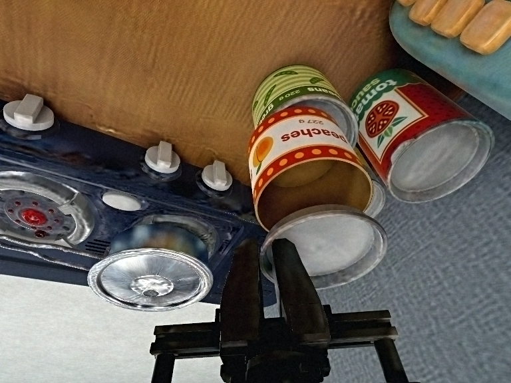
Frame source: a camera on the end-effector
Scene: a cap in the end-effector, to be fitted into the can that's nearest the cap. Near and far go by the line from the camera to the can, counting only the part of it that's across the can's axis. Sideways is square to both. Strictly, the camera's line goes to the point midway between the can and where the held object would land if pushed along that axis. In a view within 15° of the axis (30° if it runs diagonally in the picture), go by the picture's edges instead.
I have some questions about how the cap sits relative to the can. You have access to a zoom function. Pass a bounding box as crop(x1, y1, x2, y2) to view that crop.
crop(220, 90, 450, 320)
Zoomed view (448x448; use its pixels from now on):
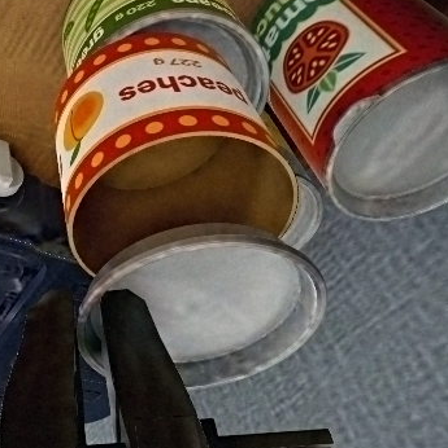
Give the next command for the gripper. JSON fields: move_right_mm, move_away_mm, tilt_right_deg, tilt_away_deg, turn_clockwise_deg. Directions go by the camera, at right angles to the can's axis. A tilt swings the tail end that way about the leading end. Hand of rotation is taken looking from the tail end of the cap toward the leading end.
{"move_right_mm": 4.1, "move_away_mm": -12.4, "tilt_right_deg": 2, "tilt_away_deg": 2, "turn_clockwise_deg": 0}
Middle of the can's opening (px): (182, 223)
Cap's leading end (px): (192, 299)
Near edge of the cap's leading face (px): (167, 228)
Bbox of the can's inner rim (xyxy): [72, 135, 293, 291]
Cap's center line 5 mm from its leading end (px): (196, 314)
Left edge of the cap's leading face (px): (89, 326)
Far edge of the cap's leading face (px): (211, 353)
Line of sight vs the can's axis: 48.6 degrees
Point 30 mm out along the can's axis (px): (212, 310)
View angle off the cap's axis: 54.4 degrees
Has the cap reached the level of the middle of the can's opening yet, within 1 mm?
No
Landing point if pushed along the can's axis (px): (177, 253)
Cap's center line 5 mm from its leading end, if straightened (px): (197, 314)
